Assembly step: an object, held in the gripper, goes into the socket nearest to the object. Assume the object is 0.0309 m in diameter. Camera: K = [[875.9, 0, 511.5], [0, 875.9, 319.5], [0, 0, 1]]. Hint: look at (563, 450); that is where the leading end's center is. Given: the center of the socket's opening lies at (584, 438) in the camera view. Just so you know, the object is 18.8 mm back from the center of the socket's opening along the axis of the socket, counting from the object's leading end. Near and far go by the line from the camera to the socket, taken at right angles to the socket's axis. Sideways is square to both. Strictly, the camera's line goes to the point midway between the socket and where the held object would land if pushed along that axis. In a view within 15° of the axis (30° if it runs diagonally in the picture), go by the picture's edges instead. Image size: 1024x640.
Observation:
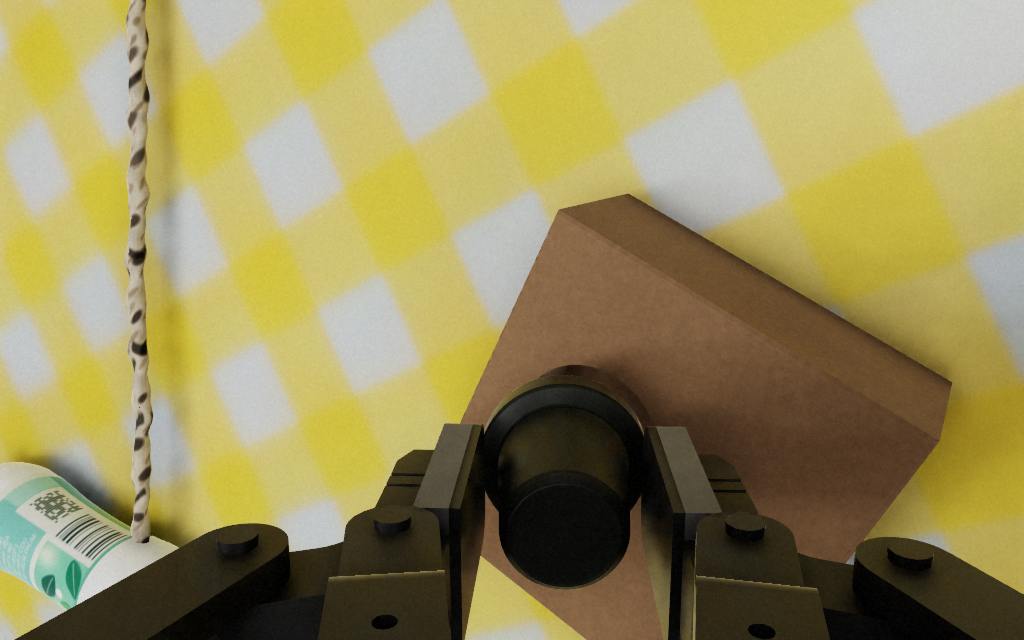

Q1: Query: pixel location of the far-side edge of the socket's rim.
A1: (534, 475)

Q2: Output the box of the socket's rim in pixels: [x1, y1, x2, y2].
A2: [517, 365, 656, 509]

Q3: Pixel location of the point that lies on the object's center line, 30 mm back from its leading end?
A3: (564, 526)

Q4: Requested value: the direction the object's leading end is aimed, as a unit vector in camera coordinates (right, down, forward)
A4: [0.05, -0.25, 0.97]

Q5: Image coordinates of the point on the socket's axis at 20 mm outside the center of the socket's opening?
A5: (540, 471)

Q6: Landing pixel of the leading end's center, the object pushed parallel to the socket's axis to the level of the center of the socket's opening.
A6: (602, 420)

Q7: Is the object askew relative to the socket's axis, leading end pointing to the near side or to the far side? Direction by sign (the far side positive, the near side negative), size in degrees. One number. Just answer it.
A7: +19

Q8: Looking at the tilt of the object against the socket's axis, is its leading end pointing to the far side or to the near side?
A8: far side

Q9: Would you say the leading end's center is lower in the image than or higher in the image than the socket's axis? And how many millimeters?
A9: higher, 0.5 mm

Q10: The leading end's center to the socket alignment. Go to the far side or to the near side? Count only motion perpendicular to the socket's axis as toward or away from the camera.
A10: far side

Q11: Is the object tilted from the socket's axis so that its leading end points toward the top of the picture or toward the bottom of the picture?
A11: up

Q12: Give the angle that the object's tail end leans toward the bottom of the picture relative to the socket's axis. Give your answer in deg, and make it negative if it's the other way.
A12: +18
